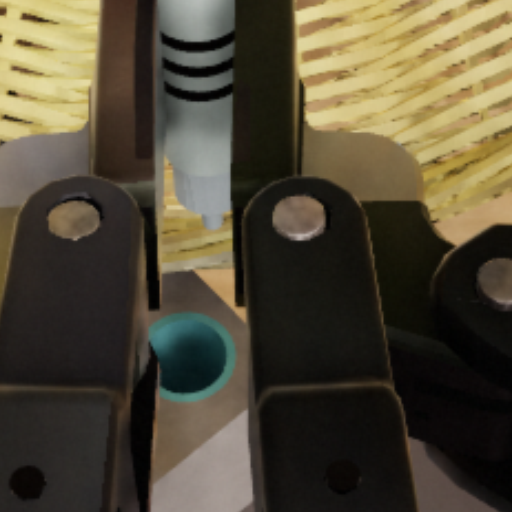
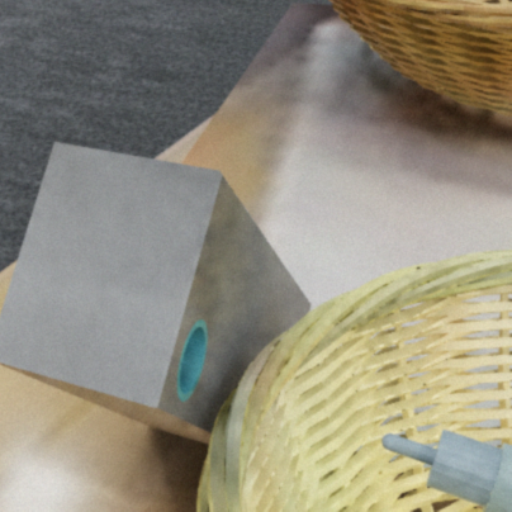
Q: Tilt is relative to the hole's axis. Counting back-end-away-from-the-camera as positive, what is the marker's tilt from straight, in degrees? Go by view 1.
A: 6 degrees

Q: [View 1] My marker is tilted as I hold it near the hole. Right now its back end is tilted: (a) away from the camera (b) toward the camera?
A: a

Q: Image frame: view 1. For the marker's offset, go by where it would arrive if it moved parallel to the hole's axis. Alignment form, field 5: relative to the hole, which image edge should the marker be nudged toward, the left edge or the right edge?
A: Left edge

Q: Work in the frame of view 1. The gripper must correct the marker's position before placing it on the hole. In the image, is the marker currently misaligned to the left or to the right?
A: To the right

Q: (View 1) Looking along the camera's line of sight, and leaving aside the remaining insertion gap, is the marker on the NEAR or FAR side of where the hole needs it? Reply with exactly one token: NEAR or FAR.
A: FAR

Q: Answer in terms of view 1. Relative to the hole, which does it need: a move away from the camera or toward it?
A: toward
